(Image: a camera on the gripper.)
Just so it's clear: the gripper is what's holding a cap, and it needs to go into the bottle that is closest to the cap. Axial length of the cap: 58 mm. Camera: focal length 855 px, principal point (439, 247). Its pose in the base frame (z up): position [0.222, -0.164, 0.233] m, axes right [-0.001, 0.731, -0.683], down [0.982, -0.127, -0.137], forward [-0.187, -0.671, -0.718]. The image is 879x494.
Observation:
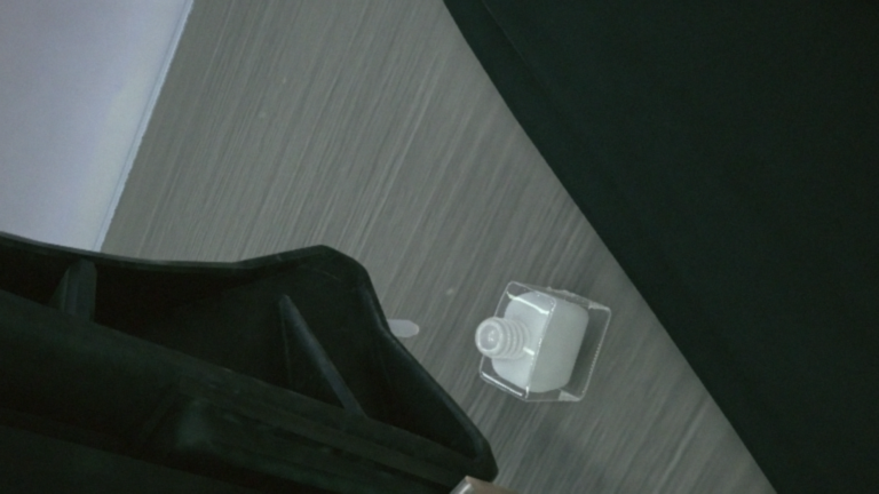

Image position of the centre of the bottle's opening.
(488, 337)
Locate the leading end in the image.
(415, 329)
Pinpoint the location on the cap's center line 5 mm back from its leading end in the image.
(402, 328)
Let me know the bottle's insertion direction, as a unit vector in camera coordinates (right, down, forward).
[0.68, 0.14, 0.72]
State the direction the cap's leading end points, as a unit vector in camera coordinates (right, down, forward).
[0.64, 0.14, 0.76]
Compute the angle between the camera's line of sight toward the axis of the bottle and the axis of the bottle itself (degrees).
40 degrees
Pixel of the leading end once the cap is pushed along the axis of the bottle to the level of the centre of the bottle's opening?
(496, 337)
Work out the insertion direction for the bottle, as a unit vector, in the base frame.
[0.00, 0.00, -1.00]
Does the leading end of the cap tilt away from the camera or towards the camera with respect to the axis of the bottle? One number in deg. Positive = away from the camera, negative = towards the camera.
3
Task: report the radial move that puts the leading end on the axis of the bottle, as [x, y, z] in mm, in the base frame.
[-0.2, -3.1, 0.0]
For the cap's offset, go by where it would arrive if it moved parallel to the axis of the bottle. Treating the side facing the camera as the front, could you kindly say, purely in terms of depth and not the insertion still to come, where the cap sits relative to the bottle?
In front of it
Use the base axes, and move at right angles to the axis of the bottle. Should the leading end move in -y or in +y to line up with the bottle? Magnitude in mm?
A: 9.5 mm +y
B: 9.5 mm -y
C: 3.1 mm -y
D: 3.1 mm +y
C
